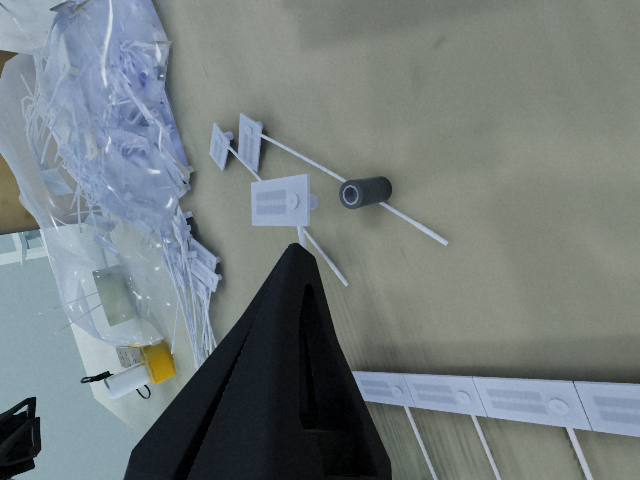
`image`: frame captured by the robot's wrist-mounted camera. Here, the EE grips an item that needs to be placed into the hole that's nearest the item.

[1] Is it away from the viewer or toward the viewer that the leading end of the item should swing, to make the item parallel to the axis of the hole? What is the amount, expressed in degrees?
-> 1 degree away
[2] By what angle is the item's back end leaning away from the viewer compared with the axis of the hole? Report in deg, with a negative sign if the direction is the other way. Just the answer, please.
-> 1
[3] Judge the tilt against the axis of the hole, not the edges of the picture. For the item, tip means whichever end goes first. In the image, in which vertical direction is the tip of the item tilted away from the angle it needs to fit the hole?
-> Down
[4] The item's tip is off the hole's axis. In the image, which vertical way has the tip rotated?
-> Down
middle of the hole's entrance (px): (350, 195)
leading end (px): (313, 202)
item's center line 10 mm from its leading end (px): (295, 201)
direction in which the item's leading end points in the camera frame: [0.70, -0.05, 0.71]
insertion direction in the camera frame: [0.66, -0.22, 0.71]
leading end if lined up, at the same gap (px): (312, 202)
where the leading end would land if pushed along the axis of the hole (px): (350, 194)
